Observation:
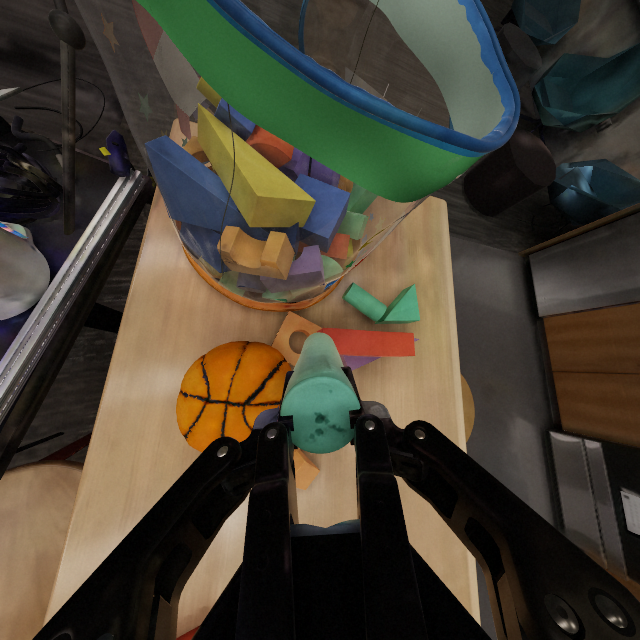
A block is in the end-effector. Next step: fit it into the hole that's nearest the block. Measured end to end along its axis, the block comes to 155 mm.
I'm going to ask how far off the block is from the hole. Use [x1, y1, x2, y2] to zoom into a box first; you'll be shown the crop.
[240, 250, 400, 410]
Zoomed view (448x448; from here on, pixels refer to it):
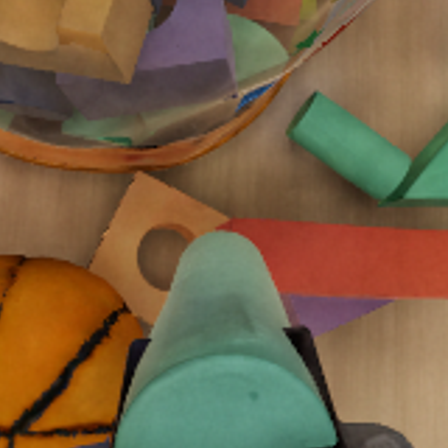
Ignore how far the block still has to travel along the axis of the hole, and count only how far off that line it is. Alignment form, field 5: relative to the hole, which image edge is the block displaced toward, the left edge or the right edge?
Right edge
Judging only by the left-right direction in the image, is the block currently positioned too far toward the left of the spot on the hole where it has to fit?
No
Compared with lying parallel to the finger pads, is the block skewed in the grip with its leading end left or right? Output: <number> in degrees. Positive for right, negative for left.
0
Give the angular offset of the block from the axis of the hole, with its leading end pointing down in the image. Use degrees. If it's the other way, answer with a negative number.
-15
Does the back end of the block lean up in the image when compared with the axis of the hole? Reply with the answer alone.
no
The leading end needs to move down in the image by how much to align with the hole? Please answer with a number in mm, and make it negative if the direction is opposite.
-16.4
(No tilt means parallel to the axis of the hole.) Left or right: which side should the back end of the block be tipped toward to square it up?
Right
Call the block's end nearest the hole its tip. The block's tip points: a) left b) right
b
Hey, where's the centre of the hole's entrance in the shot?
(169, 256)
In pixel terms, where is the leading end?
(221, 274)
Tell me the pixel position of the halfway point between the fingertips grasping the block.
(222, 362)
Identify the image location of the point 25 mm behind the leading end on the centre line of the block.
(222, 287)
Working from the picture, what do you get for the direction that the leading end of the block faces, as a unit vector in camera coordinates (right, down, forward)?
[0.00, -0.07, 1.00]
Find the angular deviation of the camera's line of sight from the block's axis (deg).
11
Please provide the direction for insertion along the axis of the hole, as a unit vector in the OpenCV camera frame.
[-0.27, 0.19, 0.94]
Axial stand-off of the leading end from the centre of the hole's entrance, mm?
Can't tell exactly from nearly end-on: about 82 to 117 mm. A side view would settle it.
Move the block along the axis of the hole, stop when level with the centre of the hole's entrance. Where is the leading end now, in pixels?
(177, 285)
